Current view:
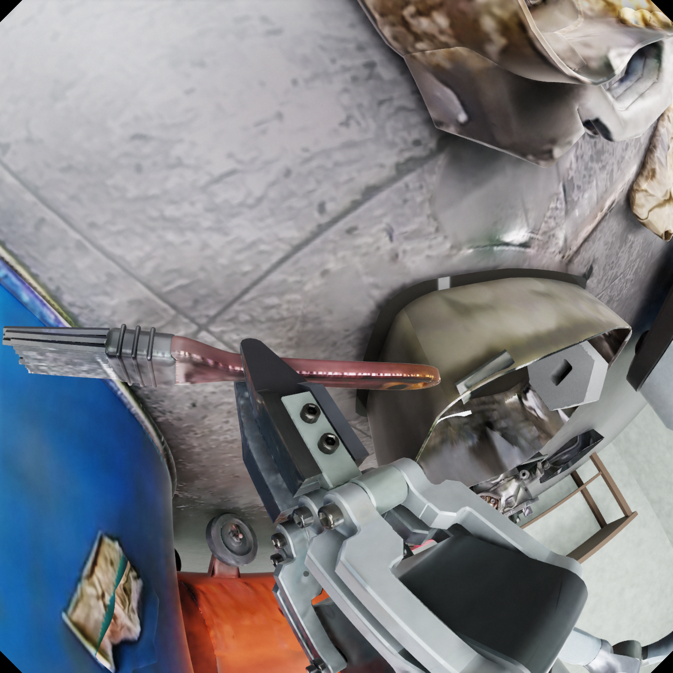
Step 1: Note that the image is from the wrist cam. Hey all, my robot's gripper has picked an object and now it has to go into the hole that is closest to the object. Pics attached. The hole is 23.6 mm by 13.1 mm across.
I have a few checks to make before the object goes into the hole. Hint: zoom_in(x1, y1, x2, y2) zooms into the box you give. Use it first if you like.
zoom_in(260, 170, 640, 550)
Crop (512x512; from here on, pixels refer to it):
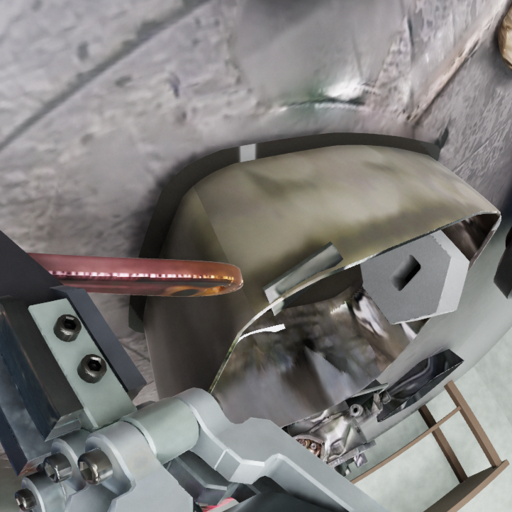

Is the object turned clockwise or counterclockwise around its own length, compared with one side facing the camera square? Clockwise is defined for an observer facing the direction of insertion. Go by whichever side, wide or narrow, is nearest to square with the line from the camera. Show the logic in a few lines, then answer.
Across its leading end, its midline runs from (235, 271) to (239, 290)
Square to the camera, that would run from (237, 271) to (237, 290)
So it's rolled about 22° counterclockwise
Answer: counterclockwise

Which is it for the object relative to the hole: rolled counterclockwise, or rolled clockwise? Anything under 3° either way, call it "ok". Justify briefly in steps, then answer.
Across its leading end, its midline runs from (235, 271) to (239, 290)
Matched to the hole, that would run from (233, 273) to (242, 288)
So it's rolled about 22° clockwise
Answer: clockwise

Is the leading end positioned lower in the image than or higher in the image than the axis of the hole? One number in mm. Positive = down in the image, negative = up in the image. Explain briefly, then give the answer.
Leading end at (237, 280), hole at (404, 272)
Gap along the axis ≈ 163.4 mm
Pushed straight in, it lands at (404, 287)
Its miss has a component of 15.2 px down in the image
Scale that way ≈ 1.54 px/mm
Offset = 15.2 / 1.54 = 9.9 mm
Answer: 9.9

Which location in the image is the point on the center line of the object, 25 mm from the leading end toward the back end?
(186, 279)

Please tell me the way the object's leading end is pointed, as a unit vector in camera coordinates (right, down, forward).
[0.89, 0.10, 0.45]

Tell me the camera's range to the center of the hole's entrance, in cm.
30.4 cm

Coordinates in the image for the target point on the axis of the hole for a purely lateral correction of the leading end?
(239, 254)
